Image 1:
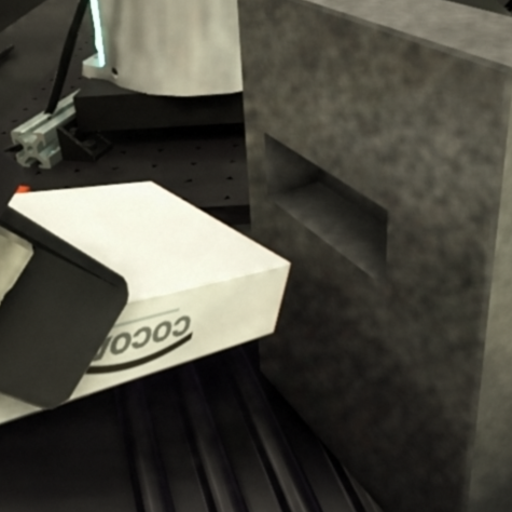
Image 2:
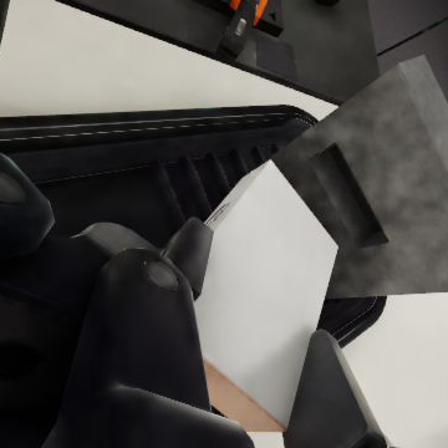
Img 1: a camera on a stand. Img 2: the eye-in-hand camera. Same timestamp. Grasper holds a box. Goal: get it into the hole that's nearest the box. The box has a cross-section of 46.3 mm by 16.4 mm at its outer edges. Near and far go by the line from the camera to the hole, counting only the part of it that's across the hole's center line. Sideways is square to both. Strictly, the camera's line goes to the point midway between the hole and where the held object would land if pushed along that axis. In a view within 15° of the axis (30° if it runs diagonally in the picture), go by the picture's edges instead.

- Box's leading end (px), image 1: [208, 251]
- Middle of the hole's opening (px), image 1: [319, 202]
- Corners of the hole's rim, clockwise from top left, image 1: [264, 131], [387, 210], [385, 287], [267, 197]
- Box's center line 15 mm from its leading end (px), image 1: [155, 262]
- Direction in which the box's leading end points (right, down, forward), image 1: [0.67, -0.06, 0.74]
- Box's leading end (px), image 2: [291, 213]
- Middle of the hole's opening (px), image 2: [347, 199]
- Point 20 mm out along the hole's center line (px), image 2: [320, 219]
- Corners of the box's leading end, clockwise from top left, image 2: [241, 178], [270, 158], [339, 246], [308, 258]
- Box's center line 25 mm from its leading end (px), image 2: [271, 252]
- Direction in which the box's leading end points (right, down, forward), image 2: [0.30, -0.58, 0.76]
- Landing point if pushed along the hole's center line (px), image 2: [326, 189]
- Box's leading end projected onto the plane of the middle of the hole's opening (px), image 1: [301, 220]

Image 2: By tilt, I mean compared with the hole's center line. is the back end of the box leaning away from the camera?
no

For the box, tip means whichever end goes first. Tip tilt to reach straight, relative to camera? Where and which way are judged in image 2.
15.3° toward the camera.

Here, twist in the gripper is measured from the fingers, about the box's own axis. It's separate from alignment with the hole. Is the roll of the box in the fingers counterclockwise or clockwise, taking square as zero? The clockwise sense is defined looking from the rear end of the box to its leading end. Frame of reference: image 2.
Clockwise

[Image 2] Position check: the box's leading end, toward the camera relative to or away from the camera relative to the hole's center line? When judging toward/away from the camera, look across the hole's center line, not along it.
Away

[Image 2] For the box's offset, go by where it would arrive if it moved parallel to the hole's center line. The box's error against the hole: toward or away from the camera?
Away

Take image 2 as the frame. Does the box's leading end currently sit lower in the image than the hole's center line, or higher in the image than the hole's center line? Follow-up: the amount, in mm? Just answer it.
9 mm higher

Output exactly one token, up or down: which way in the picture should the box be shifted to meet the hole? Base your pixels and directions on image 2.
down

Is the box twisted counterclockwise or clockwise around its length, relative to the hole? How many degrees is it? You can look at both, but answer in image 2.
2.0° clockwise

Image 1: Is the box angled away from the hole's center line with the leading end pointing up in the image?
No

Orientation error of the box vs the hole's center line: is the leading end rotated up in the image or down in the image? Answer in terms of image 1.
Down

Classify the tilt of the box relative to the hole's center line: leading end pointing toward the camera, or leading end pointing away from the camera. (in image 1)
Away

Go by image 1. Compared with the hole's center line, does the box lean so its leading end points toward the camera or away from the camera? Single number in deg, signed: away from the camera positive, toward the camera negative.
22.9
